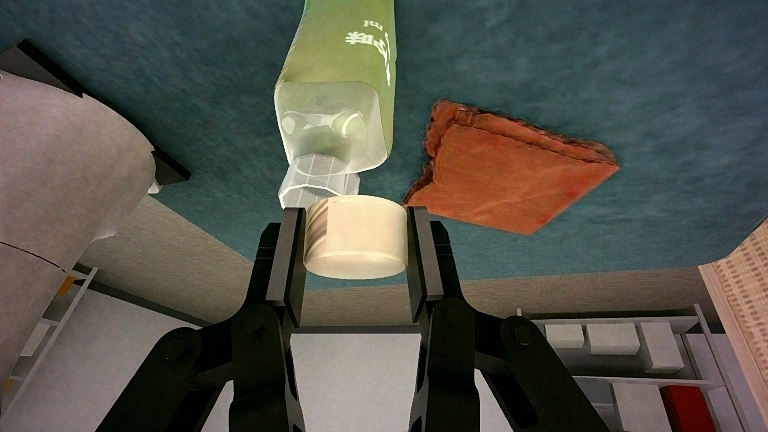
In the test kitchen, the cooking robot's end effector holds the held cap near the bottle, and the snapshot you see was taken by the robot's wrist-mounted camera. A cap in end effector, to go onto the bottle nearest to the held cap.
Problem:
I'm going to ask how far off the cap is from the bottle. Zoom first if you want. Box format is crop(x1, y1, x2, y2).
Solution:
crop(190, 70, 500, 380)
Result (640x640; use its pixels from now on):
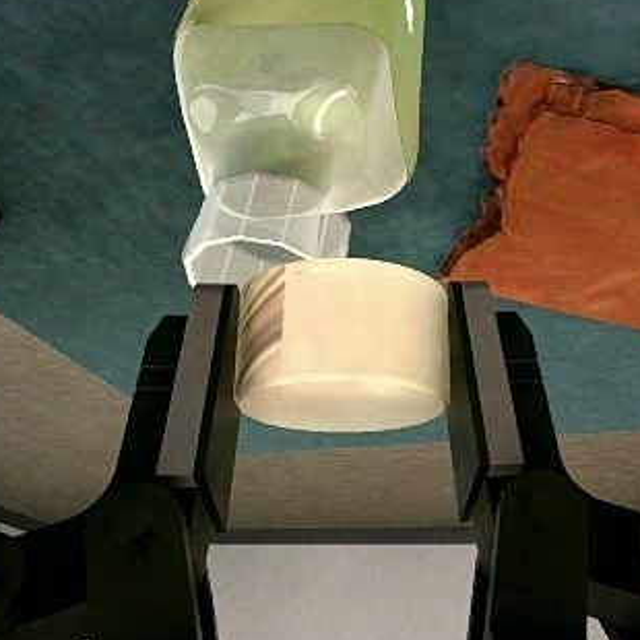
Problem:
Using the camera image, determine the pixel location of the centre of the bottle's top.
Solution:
[263, 284]
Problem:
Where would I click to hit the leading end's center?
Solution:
[345, 304]
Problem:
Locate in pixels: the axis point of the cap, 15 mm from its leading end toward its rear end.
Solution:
[343, 382]
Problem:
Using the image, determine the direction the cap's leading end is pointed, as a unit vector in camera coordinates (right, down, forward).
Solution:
[-0.01, -0.92, 0.40]
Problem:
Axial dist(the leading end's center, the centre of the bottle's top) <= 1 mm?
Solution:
No
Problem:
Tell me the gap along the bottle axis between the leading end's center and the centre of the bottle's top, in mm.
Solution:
10.1 mm
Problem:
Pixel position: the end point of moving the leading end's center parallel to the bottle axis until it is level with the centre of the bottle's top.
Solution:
[352, 260]
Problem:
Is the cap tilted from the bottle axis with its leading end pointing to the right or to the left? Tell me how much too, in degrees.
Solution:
Left, 8 degrees
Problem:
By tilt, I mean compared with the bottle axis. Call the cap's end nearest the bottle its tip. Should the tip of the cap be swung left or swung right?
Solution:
It should be swung right.
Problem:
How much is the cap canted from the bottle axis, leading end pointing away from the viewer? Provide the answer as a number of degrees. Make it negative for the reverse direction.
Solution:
-8
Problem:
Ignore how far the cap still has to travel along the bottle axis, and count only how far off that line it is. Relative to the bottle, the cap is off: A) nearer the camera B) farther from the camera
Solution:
A
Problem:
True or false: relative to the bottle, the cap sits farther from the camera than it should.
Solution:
False
